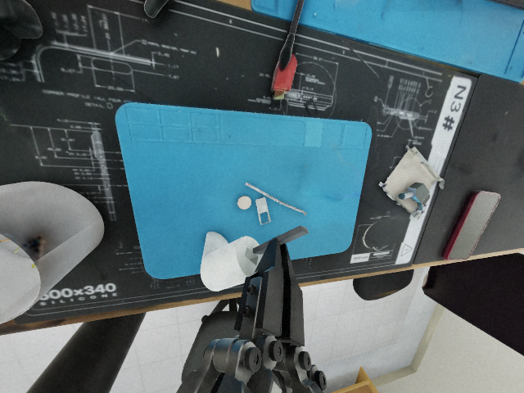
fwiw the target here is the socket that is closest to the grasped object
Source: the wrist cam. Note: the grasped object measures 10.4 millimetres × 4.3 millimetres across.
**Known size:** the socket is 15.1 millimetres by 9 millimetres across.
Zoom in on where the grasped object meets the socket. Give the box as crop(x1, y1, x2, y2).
crop(210, 210, 310, 310)
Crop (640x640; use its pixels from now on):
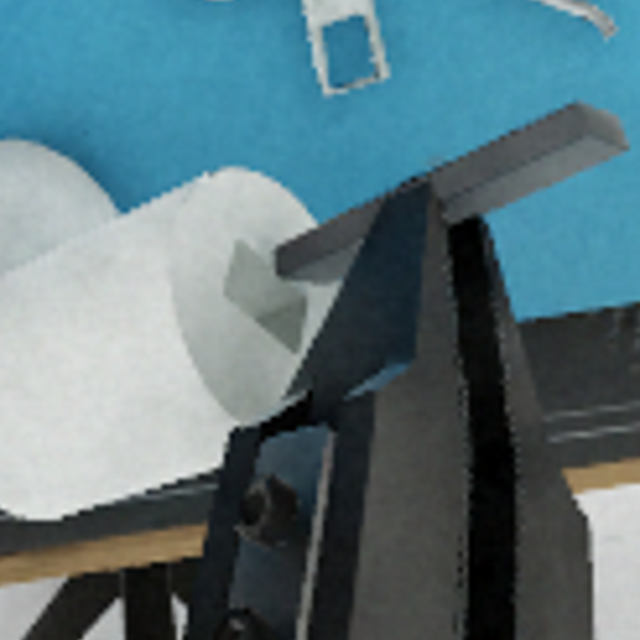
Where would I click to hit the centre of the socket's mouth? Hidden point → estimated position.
[267, 296]
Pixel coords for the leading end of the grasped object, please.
[298, 267]
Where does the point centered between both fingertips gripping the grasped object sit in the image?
[438, 181]
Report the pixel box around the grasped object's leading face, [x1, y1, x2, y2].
[268, 247, 326, 287]
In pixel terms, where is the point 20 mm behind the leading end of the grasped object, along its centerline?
[408, 215]
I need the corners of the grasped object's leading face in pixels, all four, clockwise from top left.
[268, 247], [321, 256], [326, 287], [272, 279]
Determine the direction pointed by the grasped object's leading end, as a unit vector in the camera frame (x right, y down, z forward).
[-0.72, 0.50, 0.48]
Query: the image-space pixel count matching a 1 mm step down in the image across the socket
7.9
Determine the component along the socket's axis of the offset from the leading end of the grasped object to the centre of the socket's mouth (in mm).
2
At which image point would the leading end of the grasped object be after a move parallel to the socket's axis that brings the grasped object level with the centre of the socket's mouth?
[285, 273]
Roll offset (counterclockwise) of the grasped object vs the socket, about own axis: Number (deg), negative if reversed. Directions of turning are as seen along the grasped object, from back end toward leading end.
+26
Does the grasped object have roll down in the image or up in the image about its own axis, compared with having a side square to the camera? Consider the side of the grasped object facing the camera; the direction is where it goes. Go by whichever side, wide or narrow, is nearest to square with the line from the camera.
up
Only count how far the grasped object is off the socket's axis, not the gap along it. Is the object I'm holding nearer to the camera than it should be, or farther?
It's farther than it should be.
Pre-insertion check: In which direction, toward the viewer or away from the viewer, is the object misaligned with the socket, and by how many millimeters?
Away from the viewer, 5 mm
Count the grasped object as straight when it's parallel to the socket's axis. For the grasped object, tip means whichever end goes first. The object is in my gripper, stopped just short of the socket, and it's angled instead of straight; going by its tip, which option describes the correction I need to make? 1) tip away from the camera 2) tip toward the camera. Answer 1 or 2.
2
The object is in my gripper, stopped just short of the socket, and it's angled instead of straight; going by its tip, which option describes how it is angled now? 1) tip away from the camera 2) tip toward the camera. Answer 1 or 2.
1
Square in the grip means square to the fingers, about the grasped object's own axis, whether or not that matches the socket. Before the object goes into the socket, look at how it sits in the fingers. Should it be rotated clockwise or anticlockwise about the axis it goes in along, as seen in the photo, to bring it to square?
It should be rotated clockwise.
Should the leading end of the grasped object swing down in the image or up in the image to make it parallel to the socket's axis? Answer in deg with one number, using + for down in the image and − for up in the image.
-2
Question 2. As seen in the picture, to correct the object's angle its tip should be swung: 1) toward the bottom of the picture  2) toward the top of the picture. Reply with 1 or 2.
2
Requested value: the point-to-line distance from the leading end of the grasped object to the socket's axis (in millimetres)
5
